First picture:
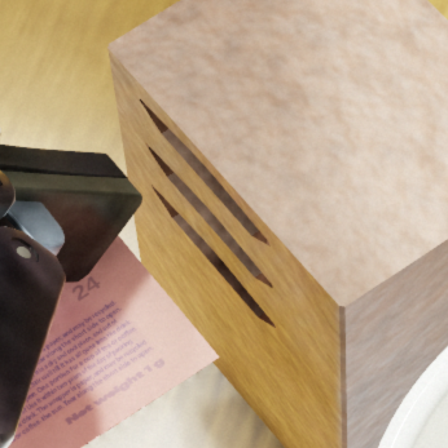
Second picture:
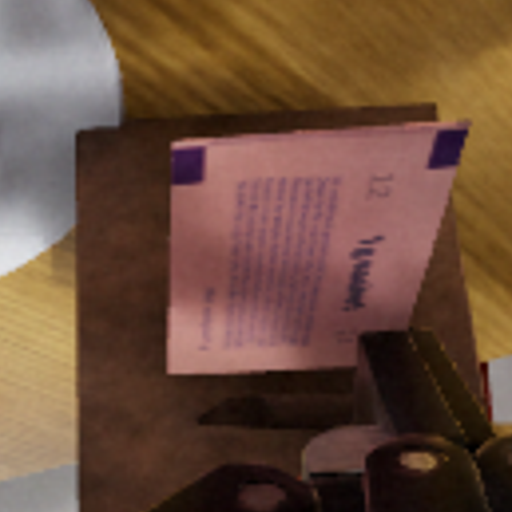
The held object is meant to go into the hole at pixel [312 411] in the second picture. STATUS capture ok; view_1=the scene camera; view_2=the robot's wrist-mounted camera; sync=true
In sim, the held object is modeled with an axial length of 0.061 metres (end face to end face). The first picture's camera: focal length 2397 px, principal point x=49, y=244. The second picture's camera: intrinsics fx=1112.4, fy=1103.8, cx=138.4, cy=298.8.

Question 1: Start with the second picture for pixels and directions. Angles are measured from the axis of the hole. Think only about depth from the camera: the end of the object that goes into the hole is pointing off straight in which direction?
Toward the camera
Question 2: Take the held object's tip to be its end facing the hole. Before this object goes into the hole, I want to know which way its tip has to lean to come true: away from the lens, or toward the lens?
Away from the lens
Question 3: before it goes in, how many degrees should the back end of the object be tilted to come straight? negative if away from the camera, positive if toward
+5°
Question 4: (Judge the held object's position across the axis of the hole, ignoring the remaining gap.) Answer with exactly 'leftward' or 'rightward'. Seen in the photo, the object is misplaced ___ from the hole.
leftward
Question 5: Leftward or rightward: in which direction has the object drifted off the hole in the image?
Leftward
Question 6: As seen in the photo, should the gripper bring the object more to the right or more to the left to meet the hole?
It should bring it more to the right.
